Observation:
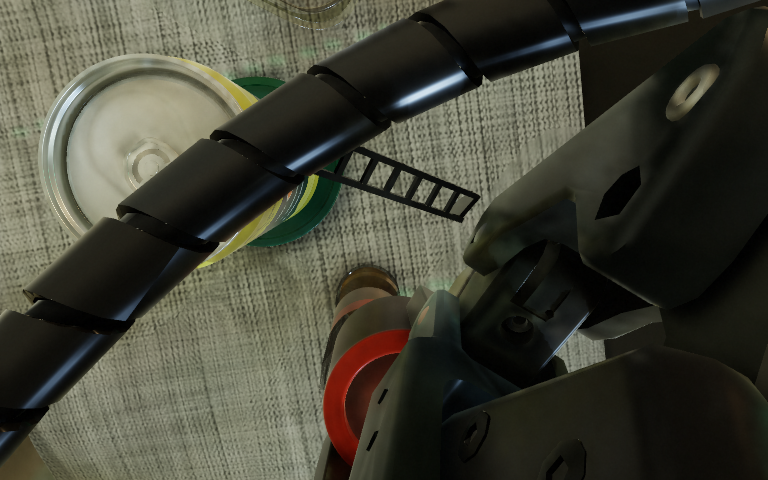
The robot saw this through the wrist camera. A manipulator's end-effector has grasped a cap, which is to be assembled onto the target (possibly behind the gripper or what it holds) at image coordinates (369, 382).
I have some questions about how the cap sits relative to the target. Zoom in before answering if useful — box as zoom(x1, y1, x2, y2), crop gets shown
zoom(240, 200, 520, 480)
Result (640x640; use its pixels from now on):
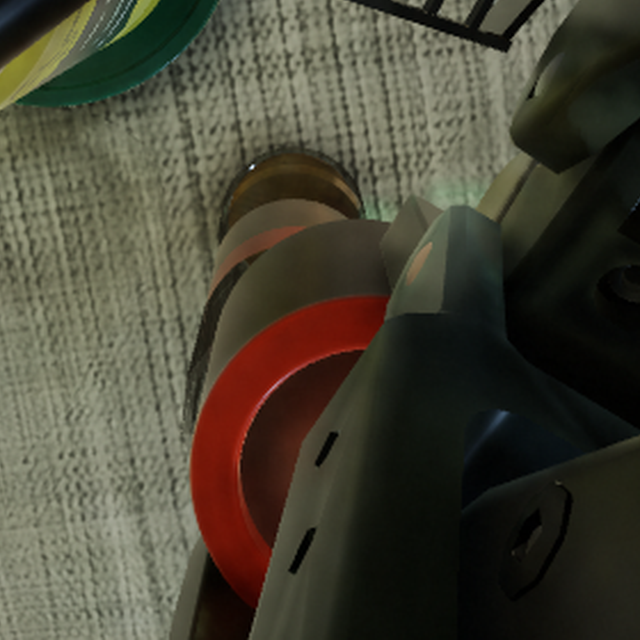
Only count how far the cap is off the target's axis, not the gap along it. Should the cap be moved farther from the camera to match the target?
Yes
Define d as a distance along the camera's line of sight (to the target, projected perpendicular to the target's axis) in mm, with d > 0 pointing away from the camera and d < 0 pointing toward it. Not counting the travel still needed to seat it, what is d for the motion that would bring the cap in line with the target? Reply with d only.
12.3
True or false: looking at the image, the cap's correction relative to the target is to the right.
False
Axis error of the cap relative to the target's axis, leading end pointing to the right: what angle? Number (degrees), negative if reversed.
1
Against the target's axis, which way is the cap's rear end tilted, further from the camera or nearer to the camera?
nearer
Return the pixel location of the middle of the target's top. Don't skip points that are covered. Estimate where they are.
[295, 417]
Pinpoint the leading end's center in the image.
[359, 362]
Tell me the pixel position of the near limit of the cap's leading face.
[352, 217]
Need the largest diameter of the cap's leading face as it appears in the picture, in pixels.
293
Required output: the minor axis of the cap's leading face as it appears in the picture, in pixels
283
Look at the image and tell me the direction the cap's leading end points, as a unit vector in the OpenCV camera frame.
[0.00, -0.07, 1.00]
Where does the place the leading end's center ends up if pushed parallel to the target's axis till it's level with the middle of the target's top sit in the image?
[355, 330]
